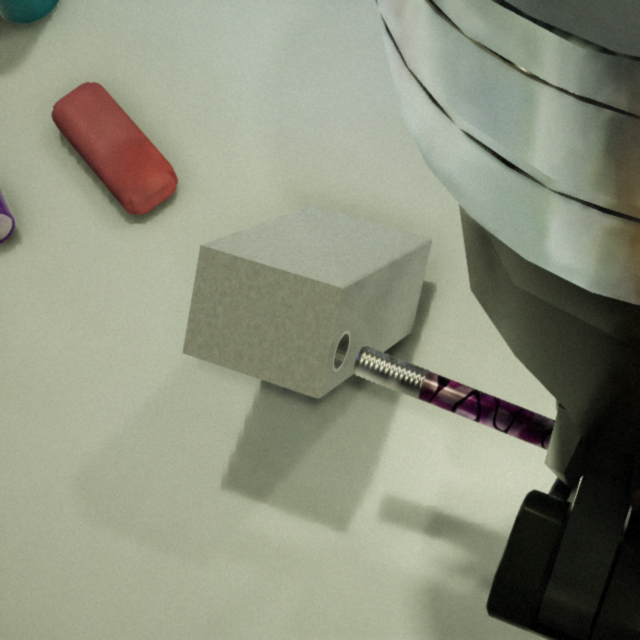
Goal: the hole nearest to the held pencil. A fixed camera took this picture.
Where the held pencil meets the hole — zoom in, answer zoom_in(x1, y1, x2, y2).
zoom_in(320, 280, 480, 440)
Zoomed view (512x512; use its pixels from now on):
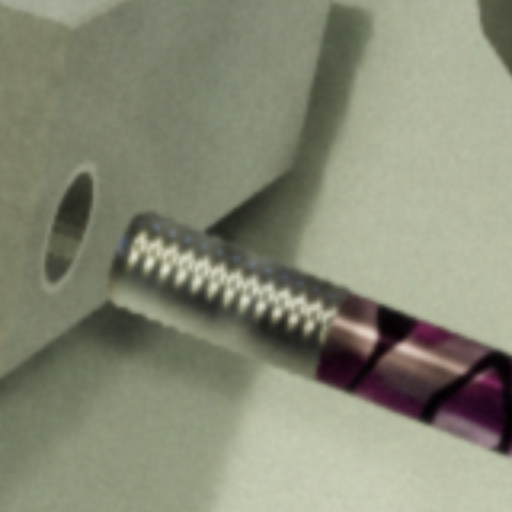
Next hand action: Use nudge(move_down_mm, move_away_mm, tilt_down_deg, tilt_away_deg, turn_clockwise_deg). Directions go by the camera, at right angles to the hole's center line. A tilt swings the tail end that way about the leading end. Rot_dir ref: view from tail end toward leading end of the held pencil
nudge(-0.7, 5.0, -4, -7, 0)
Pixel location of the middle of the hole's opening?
(69, 227)
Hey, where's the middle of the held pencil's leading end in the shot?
(122, 254)
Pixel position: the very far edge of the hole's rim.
(85, 233)
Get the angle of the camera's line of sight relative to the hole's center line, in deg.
73°
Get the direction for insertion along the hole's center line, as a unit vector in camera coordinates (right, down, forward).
[-0.91, -0.28, 0.31]
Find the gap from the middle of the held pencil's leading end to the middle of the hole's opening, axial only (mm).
6.6 mm
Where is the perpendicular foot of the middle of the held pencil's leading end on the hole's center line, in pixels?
(141, 250)
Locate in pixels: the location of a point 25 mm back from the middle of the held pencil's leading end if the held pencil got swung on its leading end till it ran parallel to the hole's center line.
(407, 345)
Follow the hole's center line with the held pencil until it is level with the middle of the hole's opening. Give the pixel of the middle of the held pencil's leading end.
(49, 230)
